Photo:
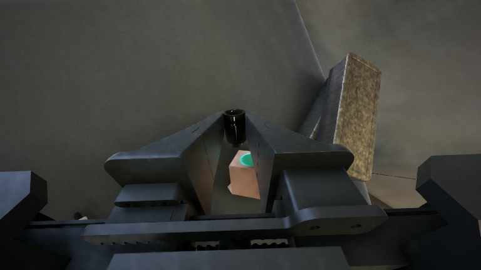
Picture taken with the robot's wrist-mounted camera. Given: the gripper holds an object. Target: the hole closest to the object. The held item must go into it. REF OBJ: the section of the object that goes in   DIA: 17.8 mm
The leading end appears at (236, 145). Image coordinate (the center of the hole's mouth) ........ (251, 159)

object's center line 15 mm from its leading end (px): (235, 129)
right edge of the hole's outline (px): (261, 158)
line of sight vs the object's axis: 61 degrees
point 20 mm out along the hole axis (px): (250, 139)
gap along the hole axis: 17 mm
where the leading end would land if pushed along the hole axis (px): (238, 161)
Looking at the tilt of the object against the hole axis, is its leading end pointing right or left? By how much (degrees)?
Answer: 0 degrees
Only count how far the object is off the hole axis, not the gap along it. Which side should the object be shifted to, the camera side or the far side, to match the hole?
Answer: The far side, 3 mm.
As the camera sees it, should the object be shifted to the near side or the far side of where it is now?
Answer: the far side
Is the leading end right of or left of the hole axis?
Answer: left
